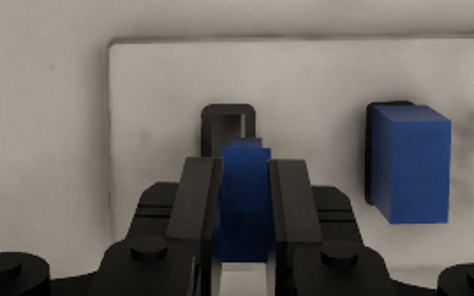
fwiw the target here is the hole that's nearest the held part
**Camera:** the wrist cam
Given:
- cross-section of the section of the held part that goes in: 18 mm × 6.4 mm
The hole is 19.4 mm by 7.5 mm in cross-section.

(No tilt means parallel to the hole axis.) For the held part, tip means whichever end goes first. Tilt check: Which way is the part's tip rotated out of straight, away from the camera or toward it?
The tip is rotated 4° toward the camera.
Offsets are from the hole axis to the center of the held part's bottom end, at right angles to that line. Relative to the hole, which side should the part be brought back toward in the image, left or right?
Left
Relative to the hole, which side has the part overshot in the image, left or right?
Right
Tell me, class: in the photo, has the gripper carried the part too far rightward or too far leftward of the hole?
It has carried it too far rightward.
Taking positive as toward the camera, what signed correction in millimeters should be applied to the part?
+2.6 mm
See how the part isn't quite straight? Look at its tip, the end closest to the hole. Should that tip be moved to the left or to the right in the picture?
Left
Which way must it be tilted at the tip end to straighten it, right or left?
left
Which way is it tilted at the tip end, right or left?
right
